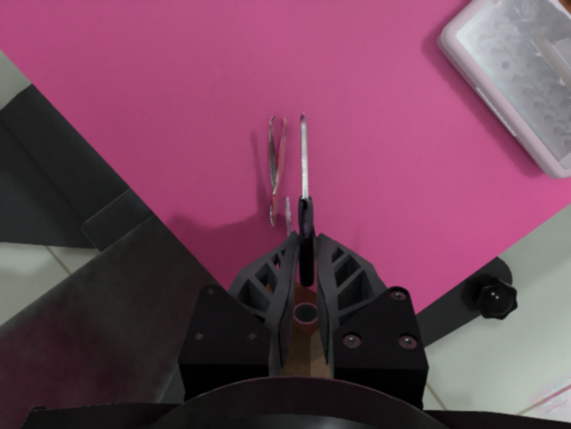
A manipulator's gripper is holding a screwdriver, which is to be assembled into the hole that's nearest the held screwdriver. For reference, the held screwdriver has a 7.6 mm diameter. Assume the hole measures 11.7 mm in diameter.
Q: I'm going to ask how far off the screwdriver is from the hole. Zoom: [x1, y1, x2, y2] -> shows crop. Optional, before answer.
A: [220, 230, 350, 360]
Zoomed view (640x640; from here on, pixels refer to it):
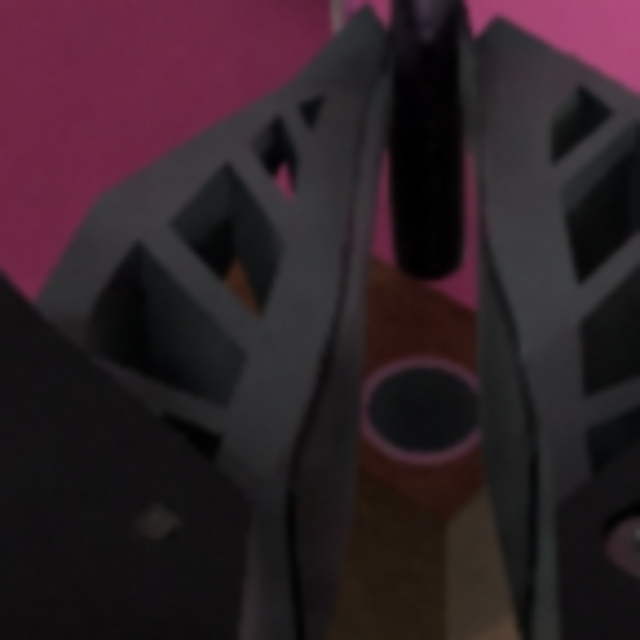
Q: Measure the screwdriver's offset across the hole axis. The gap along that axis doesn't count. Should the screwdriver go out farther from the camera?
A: Yes
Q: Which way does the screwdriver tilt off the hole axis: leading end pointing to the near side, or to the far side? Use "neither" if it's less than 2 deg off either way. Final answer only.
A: Near side
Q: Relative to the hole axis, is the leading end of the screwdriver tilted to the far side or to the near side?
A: Near side
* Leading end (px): [430, 261]
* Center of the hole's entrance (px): [424, 409]
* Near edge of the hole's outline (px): [424, 454]
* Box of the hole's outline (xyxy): [367, 366, 480, 454]
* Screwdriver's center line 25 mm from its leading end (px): [424, 50]
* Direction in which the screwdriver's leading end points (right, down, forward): [0.05, 0.85, 0.52]
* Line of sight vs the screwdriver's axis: 50.1 deg
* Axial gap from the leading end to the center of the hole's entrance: 23.2 mm
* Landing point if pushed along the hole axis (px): [431, 420]
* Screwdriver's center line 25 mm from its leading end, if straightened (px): [428, 65]
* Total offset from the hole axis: 1.7 mm
